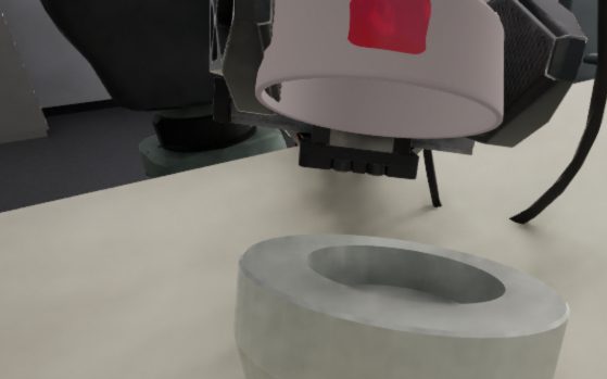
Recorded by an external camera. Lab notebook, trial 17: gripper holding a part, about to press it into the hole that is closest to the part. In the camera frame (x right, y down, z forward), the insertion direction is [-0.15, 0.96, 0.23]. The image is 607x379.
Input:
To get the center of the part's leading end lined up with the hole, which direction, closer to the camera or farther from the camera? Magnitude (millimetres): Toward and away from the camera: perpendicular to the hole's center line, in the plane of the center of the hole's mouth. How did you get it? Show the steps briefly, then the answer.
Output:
Leading end at (380, 115), hole at (406, 269)
Gap along the axis ≈ 28.8 mm
Pushed straight in, it lands at (357, 278)
Its miss has a component of 16.4 px closer to the camera
Scale that way ≈ 1.32 px/mm
Offset = 16.4 / 1.32 = 12.4 mm
Final answer: 12.4 mm farther
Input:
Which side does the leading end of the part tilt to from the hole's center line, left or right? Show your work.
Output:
Leading end at (380, 115)
10 mm back along its center line: (385, 54)
If it were straight, that would be at (389, 51)
The difference has a component of 3.7 px left
At about 6.09 px/mm, that's 3.7 / 6.09 = 0.6 mm
Its back end leans asin(0.6 / 10) = 3° that way, so its leading end points right
Final answer: Right
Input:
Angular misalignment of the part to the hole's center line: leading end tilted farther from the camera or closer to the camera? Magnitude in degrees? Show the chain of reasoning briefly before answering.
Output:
If it were straight, the part would be seen about 94° from end-on
It's seen about 102° from end-on
Its back end leans 102 - 94 = 8° farther from the camera, so its leading end points closer to the camera
Final answer: 8° closer
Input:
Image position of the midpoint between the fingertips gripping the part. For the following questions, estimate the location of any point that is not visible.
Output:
(401, 19)
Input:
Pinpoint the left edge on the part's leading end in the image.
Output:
(259, 103)
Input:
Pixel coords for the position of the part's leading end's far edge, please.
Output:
(383, 137)
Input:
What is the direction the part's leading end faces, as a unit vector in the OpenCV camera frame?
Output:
[-0.09, 0.99, 0.08]
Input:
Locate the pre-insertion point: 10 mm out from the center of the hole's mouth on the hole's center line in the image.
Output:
(413, 222)
